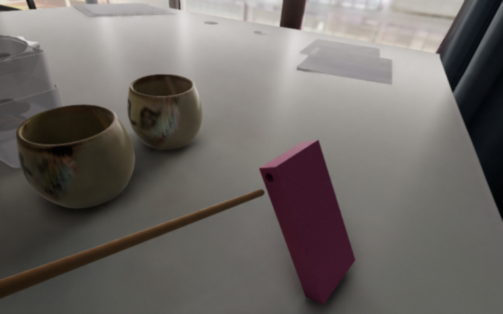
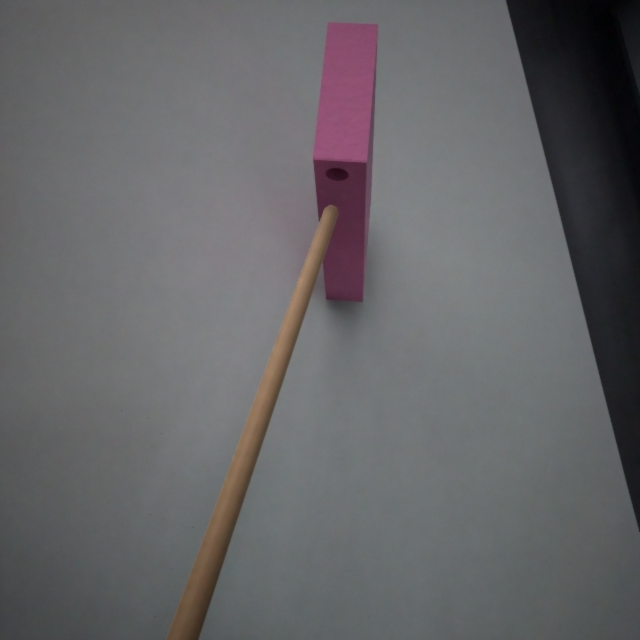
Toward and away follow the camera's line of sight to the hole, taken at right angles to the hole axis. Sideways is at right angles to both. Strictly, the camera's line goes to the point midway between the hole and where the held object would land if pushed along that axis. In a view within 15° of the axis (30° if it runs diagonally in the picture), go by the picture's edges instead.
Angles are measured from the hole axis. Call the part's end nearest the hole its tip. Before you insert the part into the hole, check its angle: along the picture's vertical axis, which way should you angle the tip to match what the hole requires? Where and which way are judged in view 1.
Up

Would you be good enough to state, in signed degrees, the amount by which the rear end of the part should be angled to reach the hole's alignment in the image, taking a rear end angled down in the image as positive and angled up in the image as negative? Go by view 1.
+12°

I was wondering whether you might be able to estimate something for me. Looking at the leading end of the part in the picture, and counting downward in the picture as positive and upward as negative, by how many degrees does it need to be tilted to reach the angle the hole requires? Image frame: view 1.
-12°

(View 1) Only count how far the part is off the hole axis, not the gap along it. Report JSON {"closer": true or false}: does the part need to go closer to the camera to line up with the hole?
{"closer": true}

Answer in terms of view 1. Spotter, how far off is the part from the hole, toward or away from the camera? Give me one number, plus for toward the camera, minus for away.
-2.5 mm

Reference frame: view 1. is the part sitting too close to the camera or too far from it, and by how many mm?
too far from the camera, 2.5 mm

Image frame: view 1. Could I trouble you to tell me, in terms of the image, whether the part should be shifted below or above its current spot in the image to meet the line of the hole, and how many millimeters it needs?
Above, 4.3 mm

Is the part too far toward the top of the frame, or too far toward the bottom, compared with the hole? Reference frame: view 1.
Too far toward the bottom

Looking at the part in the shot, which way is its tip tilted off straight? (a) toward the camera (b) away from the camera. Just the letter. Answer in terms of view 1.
a
